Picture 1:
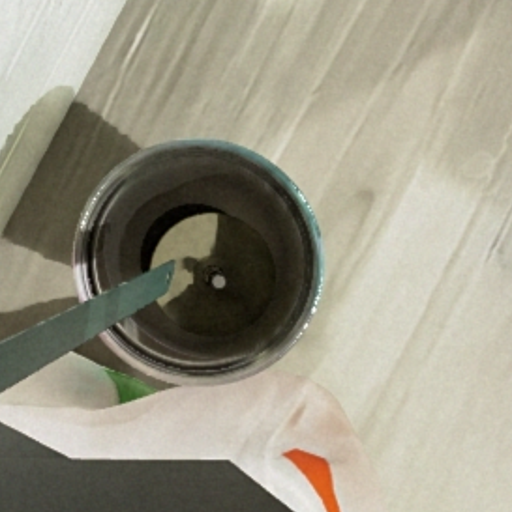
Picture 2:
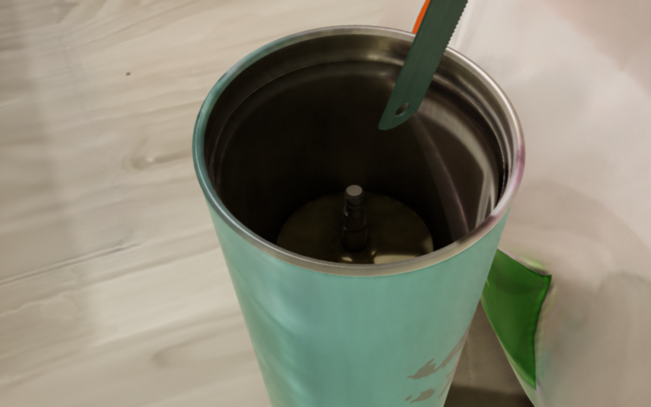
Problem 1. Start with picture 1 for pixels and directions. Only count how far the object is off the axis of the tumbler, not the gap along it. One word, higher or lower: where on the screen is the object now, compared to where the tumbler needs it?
lower

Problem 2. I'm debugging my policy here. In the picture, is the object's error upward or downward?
Downward

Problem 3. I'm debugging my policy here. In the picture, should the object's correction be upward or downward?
Upward

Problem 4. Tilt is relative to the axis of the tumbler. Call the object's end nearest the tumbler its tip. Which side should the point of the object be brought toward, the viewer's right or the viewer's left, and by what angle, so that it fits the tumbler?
The viewer's left, 11°

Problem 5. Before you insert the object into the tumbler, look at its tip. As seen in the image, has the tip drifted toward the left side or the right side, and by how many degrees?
The right side, 11 degrees

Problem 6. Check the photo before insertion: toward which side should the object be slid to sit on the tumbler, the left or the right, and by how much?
The right, 8 mm

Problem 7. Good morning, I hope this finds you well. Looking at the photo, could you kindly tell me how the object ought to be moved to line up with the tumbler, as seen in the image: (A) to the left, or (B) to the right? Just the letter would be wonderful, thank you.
B

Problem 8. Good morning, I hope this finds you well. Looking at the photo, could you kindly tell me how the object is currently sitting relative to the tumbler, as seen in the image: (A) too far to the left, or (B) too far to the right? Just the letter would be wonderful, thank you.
A

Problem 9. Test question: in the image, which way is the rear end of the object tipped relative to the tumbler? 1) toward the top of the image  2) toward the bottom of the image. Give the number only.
2

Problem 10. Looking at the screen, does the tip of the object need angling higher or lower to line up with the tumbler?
Lower

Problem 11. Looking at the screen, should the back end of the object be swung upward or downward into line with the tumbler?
upward
